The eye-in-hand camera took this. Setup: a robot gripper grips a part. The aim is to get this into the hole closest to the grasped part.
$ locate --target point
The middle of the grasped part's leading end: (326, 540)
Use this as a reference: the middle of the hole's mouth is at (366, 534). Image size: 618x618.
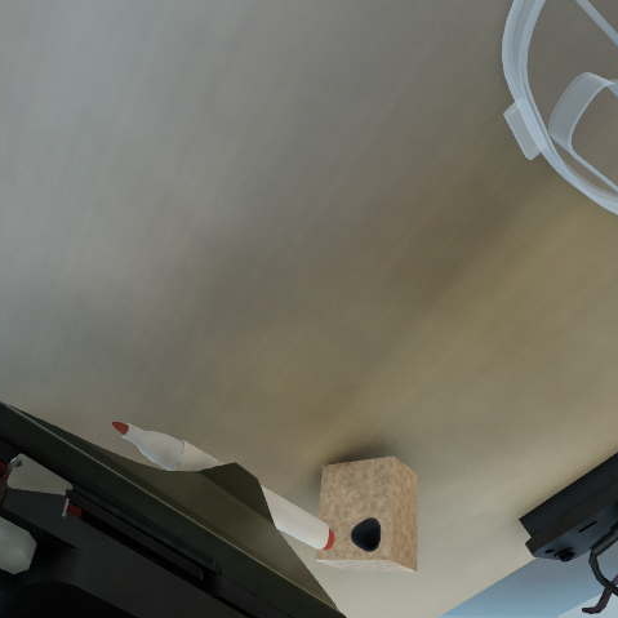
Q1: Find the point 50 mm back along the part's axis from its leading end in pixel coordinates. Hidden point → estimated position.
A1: (255, 500)
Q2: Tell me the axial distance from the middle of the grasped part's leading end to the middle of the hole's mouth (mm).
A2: 30.3 mm
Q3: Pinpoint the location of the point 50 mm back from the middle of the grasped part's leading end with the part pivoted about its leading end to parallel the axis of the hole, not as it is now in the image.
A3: (257, 511)
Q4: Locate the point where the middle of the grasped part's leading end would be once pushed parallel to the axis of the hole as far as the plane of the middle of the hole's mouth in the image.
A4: (359, 553)
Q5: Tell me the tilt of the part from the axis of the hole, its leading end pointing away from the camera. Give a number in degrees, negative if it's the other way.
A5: -4
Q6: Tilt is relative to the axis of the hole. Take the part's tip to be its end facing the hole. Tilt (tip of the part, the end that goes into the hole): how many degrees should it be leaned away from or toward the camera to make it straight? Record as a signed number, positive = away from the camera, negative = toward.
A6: 4°
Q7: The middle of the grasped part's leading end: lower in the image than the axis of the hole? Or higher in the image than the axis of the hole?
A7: Lower
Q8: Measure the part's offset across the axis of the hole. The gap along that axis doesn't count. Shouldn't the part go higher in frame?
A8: Yes
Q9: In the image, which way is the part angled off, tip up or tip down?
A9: Tip down
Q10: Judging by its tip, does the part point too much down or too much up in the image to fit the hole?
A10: down
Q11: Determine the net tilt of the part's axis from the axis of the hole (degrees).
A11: 6°
